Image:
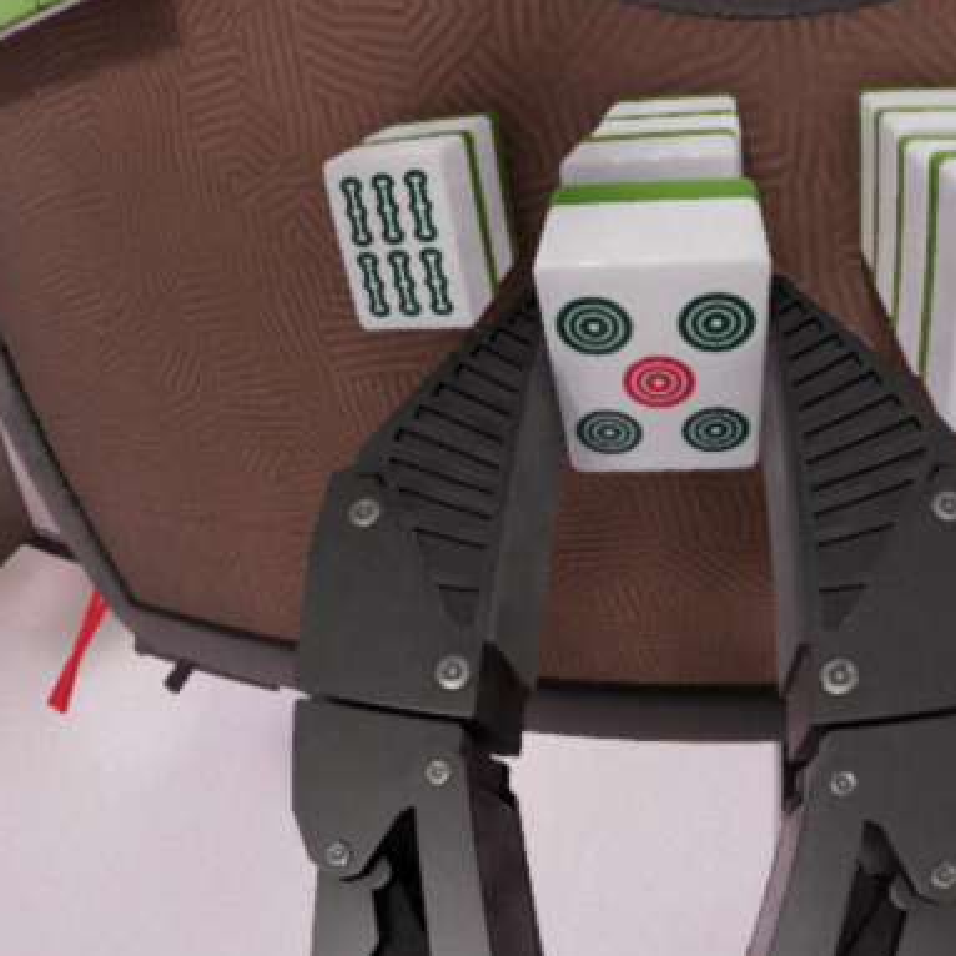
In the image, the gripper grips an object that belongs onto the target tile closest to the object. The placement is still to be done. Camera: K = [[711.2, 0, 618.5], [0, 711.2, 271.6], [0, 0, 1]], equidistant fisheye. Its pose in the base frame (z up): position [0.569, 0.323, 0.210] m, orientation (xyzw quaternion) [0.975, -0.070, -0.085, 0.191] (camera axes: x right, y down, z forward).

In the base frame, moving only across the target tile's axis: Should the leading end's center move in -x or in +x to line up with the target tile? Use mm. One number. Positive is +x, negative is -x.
-1.7
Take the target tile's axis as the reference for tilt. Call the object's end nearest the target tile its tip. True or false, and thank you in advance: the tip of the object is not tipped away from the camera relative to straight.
True
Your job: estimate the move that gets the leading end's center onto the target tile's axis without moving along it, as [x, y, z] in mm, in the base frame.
[-1.7, 0.1, 0.0]
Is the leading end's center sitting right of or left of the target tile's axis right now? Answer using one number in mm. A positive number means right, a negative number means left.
1.6
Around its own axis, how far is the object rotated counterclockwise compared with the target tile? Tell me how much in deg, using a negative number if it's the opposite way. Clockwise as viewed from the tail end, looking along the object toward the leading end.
-2
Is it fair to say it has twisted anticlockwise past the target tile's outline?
No
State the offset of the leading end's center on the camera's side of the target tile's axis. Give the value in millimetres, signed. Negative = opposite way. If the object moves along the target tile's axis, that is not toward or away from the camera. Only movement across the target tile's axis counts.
0.5
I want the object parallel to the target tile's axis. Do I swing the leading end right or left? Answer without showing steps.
right
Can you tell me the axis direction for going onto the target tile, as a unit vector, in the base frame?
[0.00, 0.00, -1.00]
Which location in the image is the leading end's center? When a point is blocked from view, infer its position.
[660, 291]
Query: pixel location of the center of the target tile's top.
[656, 273]
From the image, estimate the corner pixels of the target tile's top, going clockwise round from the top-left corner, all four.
[555, 161], [738, 150], [746, 375], [585, 378]
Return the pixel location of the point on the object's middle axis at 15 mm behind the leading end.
[659, 342]
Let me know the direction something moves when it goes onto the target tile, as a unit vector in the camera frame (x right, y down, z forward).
[0.14, -0.38, 0.91]
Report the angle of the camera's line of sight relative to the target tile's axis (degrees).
23
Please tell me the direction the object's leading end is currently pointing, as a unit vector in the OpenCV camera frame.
[0.06, -0.59, 0.81]
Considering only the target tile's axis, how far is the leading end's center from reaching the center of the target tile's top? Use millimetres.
9.0 mm
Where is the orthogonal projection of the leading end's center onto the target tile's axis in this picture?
[651, 291]
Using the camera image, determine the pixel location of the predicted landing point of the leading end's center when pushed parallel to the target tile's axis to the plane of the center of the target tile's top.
[664, 273]
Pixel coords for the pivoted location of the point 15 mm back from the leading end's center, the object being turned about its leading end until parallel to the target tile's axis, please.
[653, 326]
